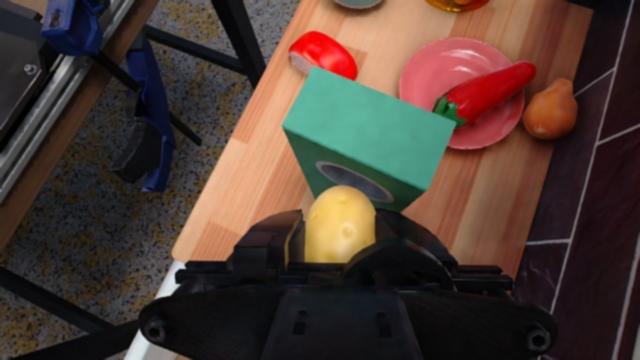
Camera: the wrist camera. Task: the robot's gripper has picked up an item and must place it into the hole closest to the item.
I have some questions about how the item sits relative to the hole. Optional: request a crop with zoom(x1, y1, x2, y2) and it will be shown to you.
zoom(240, 140, 430, 330)
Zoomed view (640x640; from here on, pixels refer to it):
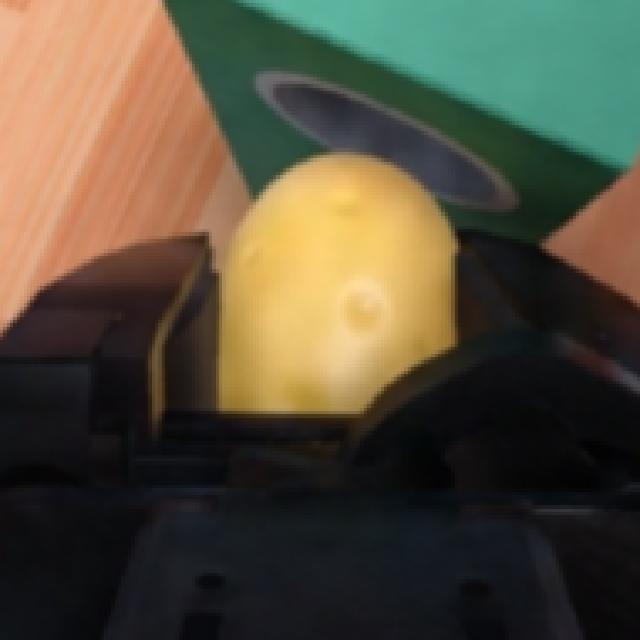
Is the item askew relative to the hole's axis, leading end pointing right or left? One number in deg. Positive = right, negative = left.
-22
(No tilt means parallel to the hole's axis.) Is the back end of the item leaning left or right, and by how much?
Right, 22°
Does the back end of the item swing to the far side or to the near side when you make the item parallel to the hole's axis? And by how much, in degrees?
2° to the far side
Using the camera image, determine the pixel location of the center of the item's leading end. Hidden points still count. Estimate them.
[351, 155]
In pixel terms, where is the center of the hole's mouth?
[383, 144]
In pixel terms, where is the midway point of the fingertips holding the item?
[336, 322]
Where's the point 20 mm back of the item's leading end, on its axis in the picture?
[341, 309]
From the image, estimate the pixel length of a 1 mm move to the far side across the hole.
1.7
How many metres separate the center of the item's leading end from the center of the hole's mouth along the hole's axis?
0.0030 m
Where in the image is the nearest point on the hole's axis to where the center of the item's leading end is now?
[373, 164]
